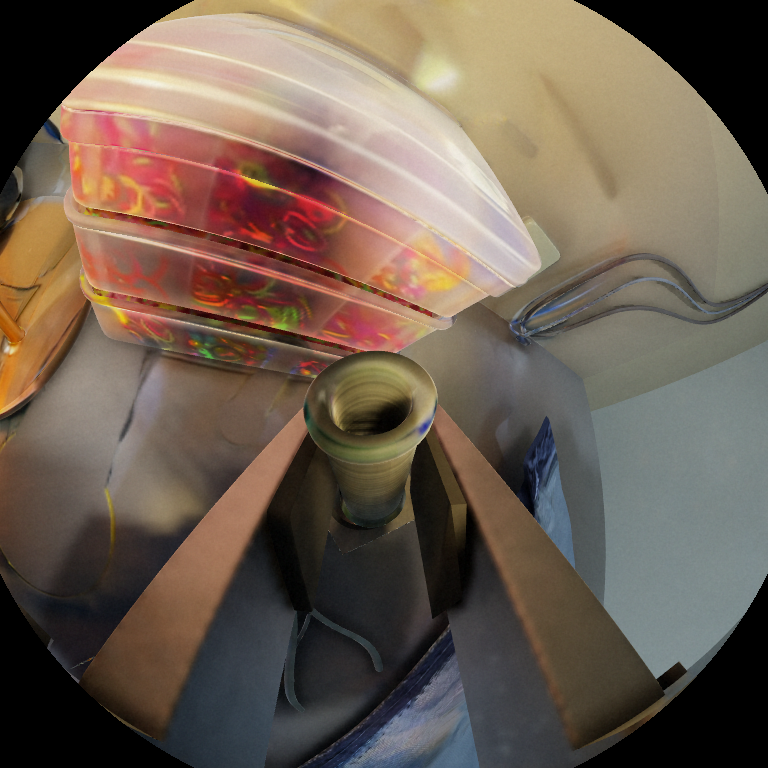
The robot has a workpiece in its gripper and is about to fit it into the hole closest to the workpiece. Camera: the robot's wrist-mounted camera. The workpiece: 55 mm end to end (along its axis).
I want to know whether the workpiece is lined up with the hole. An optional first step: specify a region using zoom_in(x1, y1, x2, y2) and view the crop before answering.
zoom_in(140, 338, 570, 768)
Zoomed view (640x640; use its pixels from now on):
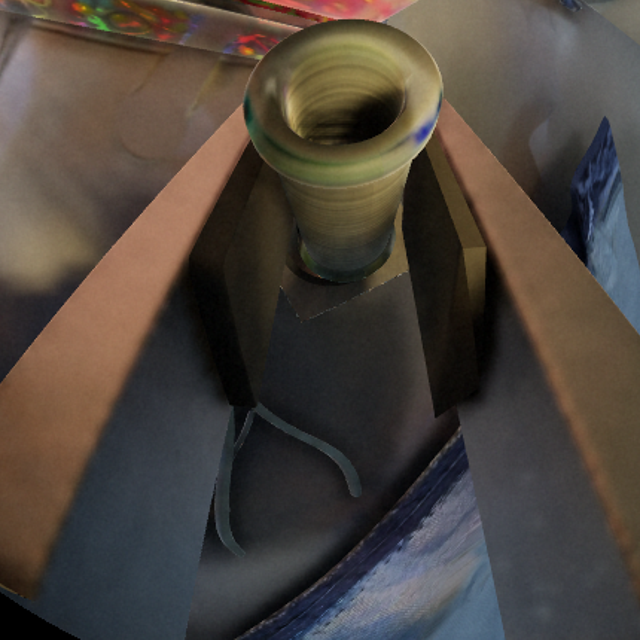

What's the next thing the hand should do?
Swing the workpiece's rear end 3.7 degrees right and 21.4 degrees down in the image, pivoting on its leading end. Move the workpiece 2.8 mm left and 0.6 mm down in the image. Then push it straight in.

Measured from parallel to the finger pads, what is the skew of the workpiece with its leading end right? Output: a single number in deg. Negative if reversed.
+1.3
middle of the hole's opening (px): [333, 235]
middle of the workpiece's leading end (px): [346, 237]
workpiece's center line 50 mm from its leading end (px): [332, 127]
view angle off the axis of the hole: 7.8 degrees

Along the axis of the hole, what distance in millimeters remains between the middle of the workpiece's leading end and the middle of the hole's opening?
Can't tell exactly from nearly end-on: probably 4 to 15 mm. A side view would help.
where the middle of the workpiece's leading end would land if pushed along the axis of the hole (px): [345, 232]
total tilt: 21.8 degrees
